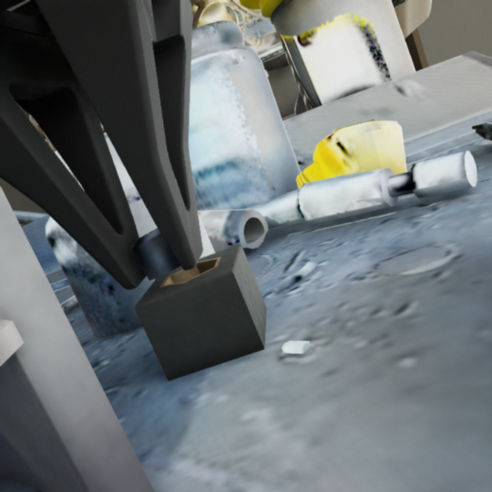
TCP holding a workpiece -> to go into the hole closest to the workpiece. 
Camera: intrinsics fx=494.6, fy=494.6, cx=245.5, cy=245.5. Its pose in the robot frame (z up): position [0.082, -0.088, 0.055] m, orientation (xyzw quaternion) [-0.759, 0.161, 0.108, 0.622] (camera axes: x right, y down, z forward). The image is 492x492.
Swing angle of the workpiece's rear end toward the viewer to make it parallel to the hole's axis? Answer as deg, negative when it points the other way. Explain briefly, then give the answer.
If it were straight, the workpiece would be seen about 79° from end-on
It's seen about 84° from end-on
Its rear end leans 84 - 79 = 5° away from the viewer, so its lower end points toward the viewer
Final answer: 5
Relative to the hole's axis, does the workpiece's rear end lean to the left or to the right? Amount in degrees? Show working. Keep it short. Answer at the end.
Lower end at [173, 266]
10 mm back along its center line: [157, 237]
If it were straight, that would be at [160, 236]
The difference has a component of 3.2 px to the left
At about 3.39 px/mm, that's 3.2 / 3.39 = 0.9 mm
Its rear end leans asin(0.9 / 10) = 5° that way, so its lower end points to the right
Final answer: 5 degrees left
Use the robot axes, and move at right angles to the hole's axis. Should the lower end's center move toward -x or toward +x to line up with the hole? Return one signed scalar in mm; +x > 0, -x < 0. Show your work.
Move to the right ≈ 4.0 mm, along [0.99, 0.10, 0.00]
Move away from the viewer ≈ -2.4 mm, along [-0.10, 0.99, 0.00]
x: 4.0 × 0.99 + -2.4 × -0.1 = 4.2 mm
Final answer: 4.2
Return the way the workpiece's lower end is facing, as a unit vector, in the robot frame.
[0.10, -0.07, -0.99]
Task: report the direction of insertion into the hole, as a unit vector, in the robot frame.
[0.00, 0.00, -1.00]
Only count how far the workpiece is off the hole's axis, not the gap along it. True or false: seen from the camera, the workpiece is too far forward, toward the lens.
False
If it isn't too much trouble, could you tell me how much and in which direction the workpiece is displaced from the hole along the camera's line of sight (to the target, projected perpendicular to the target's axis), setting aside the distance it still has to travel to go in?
2.4 mm away from the camera
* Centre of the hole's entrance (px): [190, 271]
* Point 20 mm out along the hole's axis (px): [164, 210]
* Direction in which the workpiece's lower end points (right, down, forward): [0.46, 0.87, 0.14]
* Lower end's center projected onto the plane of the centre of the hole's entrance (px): [177, 275]
